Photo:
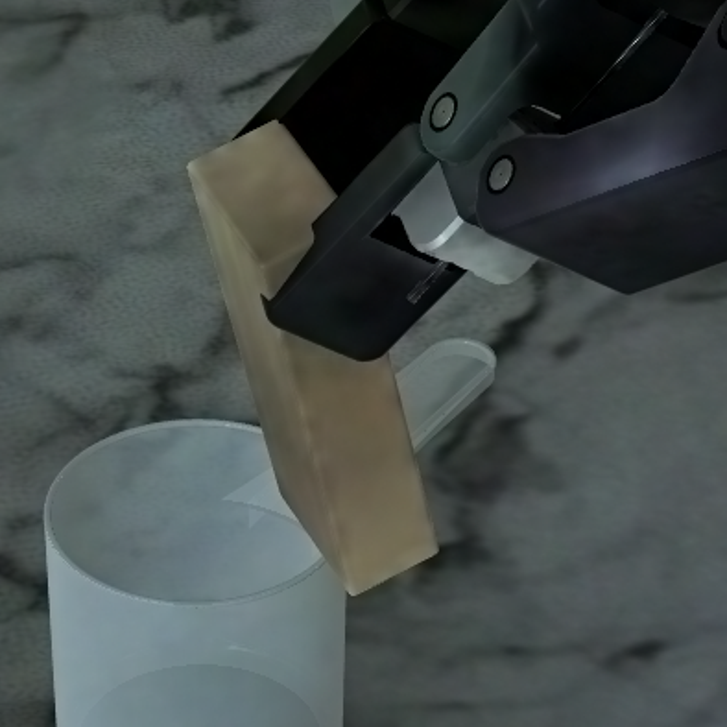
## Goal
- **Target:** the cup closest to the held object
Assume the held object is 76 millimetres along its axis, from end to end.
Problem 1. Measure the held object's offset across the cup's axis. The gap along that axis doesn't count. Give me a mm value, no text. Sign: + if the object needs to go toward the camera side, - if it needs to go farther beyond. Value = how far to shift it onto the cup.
-10.0
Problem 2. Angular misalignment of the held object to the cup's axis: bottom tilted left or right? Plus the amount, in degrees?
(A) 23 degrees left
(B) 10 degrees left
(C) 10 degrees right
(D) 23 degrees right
C
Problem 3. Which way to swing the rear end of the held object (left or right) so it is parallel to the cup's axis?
Right
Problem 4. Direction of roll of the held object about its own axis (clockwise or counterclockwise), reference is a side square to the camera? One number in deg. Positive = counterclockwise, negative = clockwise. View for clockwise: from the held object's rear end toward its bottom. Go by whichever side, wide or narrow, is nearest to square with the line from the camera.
+16
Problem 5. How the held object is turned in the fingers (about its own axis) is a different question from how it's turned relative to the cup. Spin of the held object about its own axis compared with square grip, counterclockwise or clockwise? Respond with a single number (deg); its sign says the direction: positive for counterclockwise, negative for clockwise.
+14
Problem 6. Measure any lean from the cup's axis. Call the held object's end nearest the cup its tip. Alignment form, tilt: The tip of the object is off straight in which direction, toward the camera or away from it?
The tip is off straight by 13° away from the camera.
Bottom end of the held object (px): (359, 524)
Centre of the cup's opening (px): (195, 509)
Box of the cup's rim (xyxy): [51, 423, 340, 599]
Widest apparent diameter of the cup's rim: 289 px
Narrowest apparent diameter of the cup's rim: 176 px
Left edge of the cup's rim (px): (50, 510)
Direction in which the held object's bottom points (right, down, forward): [0.20, 0.65, 0.74]
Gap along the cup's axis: 4.8 mm
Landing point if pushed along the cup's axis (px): (359, 548)
